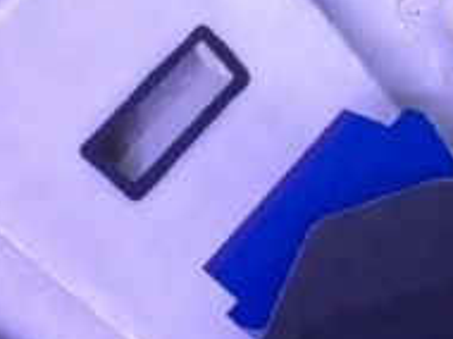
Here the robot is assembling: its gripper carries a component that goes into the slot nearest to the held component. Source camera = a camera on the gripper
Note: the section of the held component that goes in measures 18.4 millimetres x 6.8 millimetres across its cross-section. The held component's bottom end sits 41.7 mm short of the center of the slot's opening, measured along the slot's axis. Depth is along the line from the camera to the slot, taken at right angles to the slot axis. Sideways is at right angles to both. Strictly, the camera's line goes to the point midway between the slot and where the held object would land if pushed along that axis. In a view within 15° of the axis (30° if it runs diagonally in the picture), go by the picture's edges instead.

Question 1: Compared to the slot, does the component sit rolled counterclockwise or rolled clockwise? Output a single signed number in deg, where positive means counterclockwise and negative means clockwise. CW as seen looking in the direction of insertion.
+1

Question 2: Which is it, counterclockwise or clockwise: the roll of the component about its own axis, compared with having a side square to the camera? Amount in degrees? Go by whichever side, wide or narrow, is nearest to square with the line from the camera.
12° clockwise

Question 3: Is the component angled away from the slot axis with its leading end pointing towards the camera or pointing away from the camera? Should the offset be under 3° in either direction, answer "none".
none

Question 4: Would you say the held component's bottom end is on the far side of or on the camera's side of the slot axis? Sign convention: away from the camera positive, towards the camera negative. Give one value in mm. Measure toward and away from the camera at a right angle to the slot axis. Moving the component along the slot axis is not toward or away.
-2

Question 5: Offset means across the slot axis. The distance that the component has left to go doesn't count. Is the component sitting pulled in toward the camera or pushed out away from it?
Pulled in toward the camera, 2 mm.
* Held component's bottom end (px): [297, 210]
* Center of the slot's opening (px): [168, 112]
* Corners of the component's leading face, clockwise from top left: [344, 107], [385, 156], [250, 311], [201, 268]
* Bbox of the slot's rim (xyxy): [96, 37, 238, 186]
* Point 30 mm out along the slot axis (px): [269, 172]
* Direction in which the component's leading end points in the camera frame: [-0.53, -0.18, 0.83]
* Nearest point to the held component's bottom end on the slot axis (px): [326, 205]
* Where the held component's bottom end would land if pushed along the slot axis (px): [146, 115]
